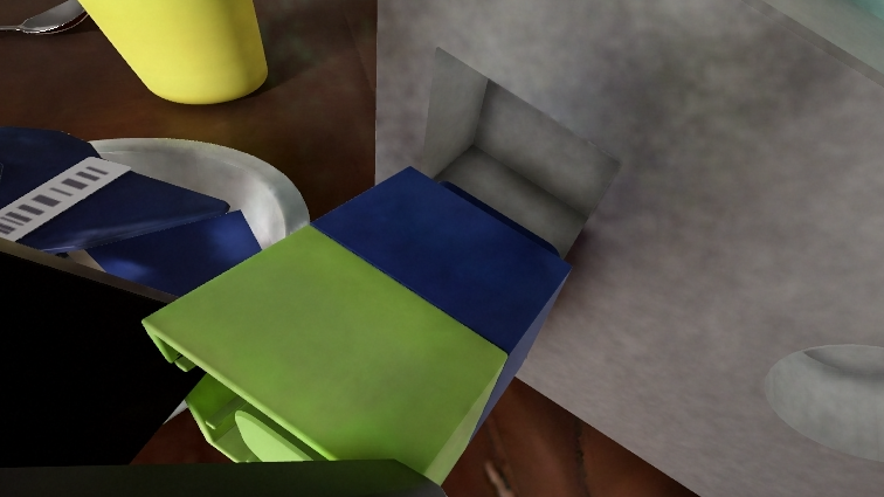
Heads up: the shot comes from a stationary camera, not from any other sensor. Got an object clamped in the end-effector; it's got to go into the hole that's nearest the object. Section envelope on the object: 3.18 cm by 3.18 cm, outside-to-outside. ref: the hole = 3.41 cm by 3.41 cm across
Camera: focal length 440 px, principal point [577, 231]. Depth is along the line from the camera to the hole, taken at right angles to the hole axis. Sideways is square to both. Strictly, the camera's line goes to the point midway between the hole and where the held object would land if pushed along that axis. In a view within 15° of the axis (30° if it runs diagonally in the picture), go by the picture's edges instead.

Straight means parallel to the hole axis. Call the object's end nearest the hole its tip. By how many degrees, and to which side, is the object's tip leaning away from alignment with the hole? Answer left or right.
4 degrees, right

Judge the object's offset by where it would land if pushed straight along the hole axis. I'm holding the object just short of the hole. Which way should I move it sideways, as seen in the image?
Left.

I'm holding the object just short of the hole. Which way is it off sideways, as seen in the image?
Right.

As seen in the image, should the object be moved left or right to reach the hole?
Left

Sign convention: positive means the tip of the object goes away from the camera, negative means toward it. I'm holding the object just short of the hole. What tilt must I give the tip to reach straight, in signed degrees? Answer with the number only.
-6

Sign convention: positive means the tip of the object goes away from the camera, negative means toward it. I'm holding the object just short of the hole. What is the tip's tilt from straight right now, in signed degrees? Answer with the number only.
6

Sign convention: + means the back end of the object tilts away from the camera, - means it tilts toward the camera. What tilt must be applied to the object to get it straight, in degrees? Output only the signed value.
+6

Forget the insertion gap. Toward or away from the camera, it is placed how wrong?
Too far away from the camera

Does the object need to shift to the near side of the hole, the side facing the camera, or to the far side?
near

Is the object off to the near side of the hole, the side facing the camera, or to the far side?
far

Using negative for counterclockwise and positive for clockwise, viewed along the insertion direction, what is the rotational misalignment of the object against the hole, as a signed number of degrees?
-4°

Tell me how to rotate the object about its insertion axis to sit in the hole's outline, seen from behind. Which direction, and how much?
Clockwise, 4 degrees

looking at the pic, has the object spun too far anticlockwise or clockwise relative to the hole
anticlockwise
